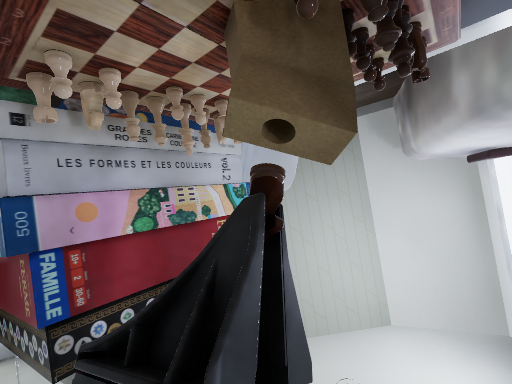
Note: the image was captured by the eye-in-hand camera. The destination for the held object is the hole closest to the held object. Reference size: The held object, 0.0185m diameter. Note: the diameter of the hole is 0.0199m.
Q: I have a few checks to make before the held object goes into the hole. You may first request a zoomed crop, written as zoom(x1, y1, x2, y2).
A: zoom(200, 80, 330, 210)
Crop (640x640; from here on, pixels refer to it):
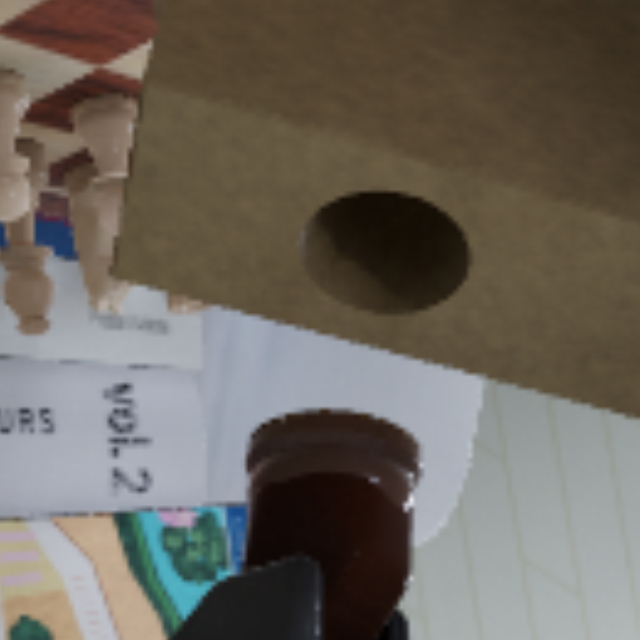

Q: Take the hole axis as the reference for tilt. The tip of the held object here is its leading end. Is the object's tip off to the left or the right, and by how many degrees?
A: The left, 5°

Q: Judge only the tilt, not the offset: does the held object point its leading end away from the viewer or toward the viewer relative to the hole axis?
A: Toward

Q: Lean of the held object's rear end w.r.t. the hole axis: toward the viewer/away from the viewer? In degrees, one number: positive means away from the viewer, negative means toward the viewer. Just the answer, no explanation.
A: +7
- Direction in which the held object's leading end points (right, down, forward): [0.07, -0.92, 0.40]
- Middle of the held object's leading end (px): [334, 452]
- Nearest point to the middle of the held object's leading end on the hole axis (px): [355, 454]
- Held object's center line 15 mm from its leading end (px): [326, 584]
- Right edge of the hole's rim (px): [469, 268]

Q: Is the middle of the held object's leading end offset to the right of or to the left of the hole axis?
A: Left

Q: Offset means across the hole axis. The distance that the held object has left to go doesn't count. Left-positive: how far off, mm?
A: 2.2 mm
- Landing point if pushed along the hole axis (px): [365, 254]
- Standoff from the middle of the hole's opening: 28.4 mm
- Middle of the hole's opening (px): [384, 255]
